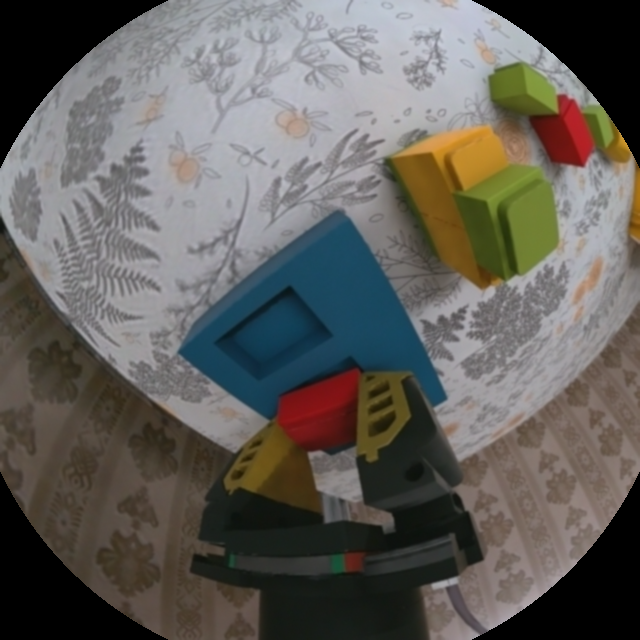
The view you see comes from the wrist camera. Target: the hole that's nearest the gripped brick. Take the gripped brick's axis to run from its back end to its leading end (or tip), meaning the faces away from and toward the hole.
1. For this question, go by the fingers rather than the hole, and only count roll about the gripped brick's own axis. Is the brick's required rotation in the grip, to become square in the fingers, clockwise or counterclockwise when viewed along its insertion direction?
Counterclockwise
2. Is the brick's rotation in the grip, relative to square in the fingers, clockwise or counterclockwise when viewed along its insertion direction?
Clockwise
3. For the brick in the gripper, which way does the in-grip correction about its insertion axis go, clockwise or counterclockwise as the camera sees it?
counterclockwise
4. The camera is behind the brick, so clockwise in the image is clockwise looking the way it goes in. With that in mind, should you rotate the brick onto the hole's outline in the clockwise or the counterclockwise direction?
Rotate it in the counterclockwise direction.
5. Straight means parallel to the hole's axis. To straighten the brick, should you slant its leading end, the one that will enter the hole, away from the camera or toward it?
toward
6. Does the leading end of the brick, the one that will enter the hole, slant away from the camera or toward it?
away
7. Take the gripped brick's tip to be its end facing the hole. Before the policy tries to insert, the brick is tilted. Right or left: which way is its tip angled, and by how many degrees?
Right, 4 degrees
